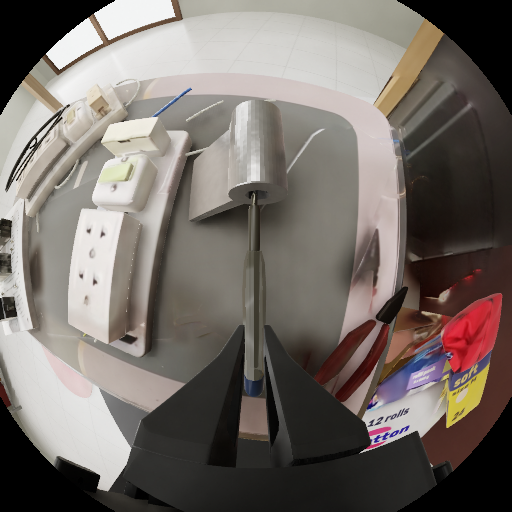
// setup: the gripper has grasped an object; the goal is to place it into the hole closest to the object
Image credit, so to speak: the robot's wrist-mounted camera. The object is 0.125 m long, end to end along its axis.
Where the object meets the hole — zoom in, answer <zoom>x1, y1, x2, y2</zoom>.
<zoom>200, 180, 320, 300</zoom>
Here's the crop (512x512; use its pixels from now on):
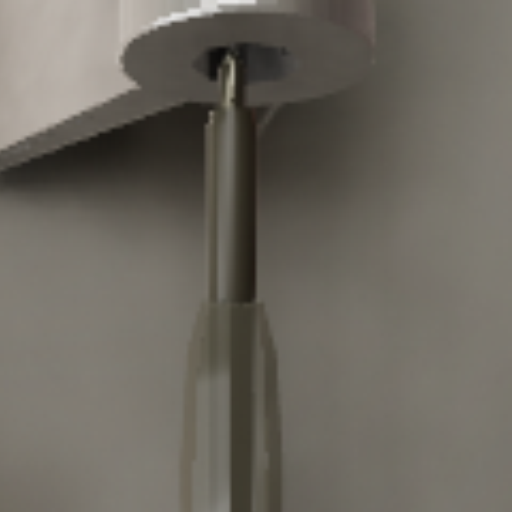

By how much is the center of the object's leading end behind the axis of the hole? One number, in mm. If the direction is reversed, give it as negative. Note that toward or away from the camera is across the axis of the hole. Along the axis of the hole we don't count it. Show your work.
Leading end at (232, 42), hole at (246, 64)
Gap along the axis ≈ 0.3 mm
Pushed straight in, it lands at (232, 39)
Its miss has a component of 25.2 px toward the viewer
Scale that way ≈ 3.19 px/mm
Offset = 25.2 / 3.19 = 7.9 mm
So: -7.9

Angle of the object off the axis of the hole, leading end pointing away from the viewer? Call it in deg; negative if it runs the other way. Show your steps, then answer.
If it were straight, the object would be seen about 67° from end-on
It's seen about 80° from end-on
Its tail end leans 80 - 67 = 13° away from the viewer, so its leading end points toward the viewer
So: -13

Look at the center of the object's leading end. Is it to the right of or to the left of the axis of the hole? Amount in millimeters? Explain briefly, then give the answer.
Leading end at (232, 42), hole at (246, 64)
Gap along the axis ≈ 0.3 mm
Pushed straight in, it lands at (232, 39)
Its miss has a component of 13.6 px to the left
Scale that way ≈ 8.39 px/mm
Offset = 13.6 / 8.39 = 1.6 mm
So: left, 1.6 mm

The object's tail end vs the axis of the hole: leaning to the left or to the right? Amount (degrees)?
left, 1 degree
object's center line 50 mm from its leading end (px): (231, 466)
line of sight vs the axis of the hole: 68 degrees
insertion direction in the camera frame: [-0.01, -1.00, 0.08]
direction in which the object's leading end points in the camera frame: [0.00, -0.99, -0.15]
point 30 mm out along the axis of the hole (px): (249, 305)
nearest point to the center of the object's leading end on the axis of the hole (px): (246, 67)
